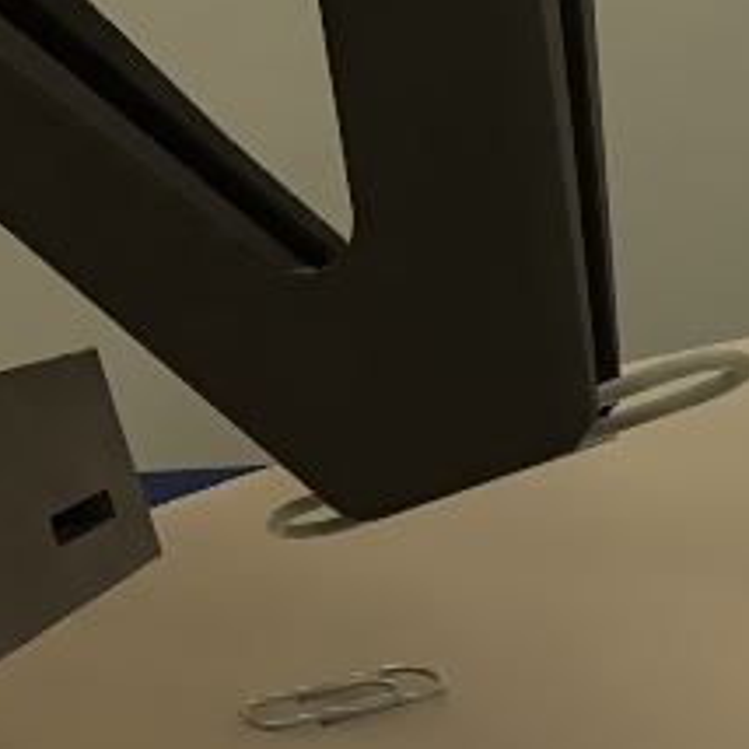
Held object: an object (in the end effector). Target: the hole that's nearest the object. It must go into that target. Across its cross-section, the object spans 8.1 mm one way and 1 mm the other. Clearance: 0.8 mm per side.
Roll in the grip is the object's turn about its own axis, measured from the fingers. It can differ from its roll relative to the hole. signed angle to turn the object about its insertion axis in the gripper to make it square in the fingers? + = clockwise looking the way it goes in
-22°

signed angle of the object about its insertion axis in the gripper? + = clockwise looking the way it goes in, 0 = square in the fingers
+22°

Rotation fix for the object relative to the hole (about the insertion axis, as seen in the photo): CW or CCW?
CCW

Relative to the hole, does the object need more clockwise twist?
No.

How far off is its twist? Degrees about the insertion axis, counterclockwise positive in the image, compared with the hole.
-25

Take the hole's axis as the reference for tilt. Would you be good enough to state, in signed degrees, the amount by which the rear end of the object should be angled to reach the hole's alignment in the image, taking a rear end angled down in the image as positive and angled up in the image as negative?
+10°

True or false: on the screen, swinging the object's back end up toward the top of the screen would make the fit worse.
True

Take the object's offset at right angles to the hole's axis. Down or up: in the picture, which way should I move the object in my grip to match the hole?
up

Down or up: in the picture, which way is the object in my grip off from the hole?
down

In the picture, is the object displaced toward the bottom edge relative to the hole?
Yes
